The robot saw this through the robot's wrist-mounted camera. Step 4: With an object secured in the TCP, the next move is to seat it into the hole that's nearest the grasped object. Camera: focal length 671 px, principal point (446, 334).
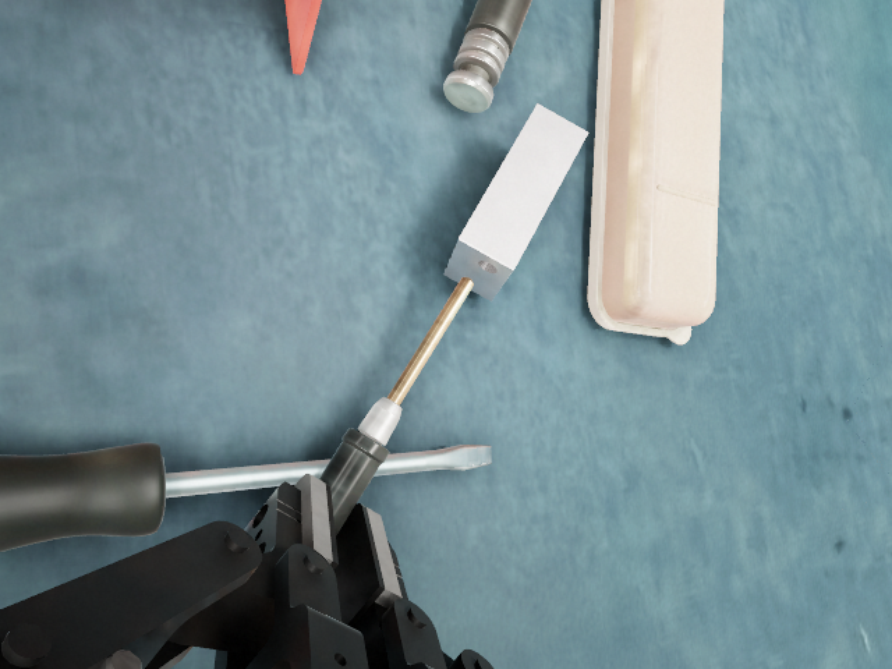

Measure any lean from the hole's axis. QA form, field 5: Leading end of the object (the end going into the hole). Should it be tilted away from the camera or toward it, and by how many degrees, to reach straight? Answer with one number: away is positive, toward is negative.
4°

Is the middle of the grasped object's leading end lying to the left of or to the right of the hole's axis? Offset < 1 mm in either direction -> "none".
left

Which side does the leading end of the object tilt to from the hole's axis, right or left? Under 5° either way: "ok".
ok

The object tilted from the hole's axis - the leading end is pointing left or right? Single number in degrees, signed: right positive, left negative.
2

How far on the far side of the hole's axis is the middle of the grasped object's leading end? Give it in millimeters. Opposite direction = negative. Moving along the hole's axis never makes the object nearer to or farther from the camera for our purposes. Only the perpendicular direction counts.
4.9

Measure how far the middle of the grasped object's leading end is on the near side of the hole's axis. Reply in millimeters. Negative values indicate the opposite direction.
-4.9
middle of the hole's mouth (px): (487, 267)
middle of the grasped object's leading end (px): (469, 278)
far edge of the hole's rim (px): (485, 270)
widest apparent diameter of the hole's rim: 21 px
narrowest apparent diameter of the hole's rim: 9 px
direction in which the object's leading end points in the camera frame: [0.51, -0.83, 0.24]
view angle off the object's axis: 71°
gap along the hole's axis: 4.1 mm
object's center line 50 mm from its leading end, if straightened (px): (388, 422)
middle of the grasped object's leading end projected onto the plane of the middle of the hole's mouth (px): (475, 267)
